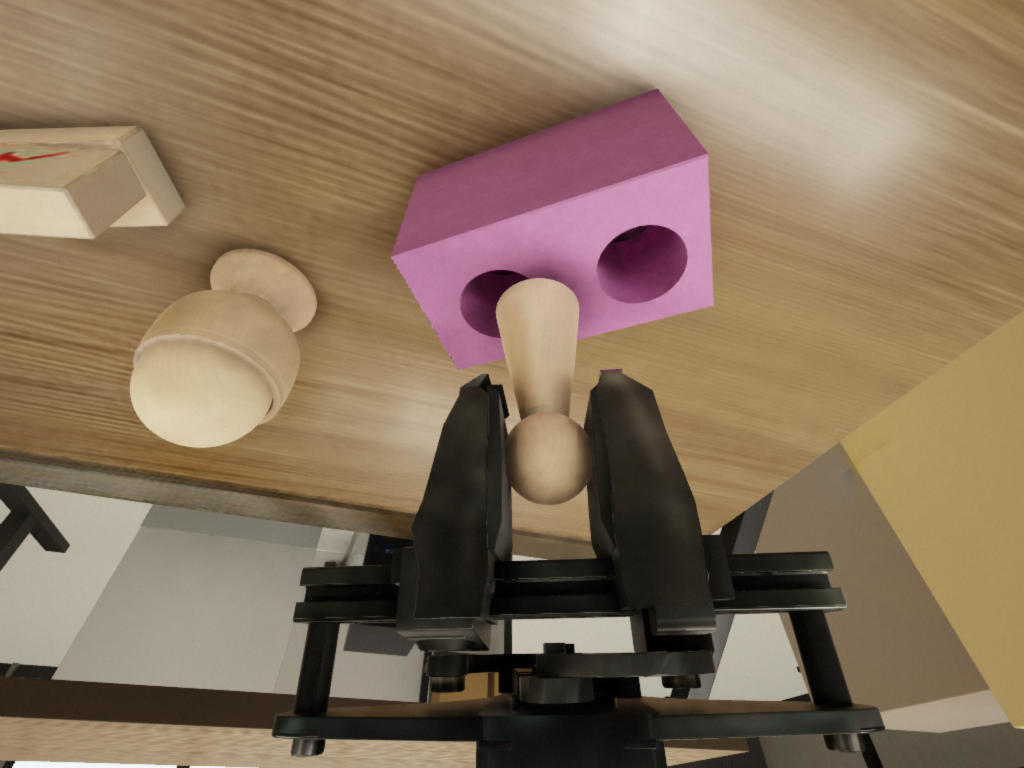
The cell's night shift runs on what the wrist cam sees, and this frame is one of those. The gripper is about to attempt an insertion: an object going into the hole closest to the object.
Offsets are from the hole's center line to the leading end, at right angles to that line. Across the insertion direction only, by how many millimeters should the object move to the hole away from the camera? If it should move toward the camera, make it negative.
+1.0 mm
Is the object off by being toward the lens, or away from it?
Toward the lens, 1.0 mm.
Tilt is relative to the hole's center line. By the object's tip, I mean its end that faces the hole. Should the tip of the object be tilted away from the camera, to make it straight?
Yes
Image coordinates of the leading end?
(537, 312)
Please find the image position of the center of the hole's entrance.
(501, 306)
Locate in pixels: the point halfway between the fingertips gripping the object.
(544, 396)
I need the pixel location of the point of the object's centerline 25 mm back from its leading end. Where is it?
(541, 374)
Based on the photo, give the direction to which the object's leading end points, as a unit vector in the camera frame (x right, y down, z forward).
[-0.01, -0.75, 0.66]
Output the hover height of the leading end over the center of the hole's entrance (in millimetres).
4.7
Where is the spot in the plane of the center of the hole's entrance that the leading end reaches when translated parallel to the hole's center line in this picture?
(536, 302)
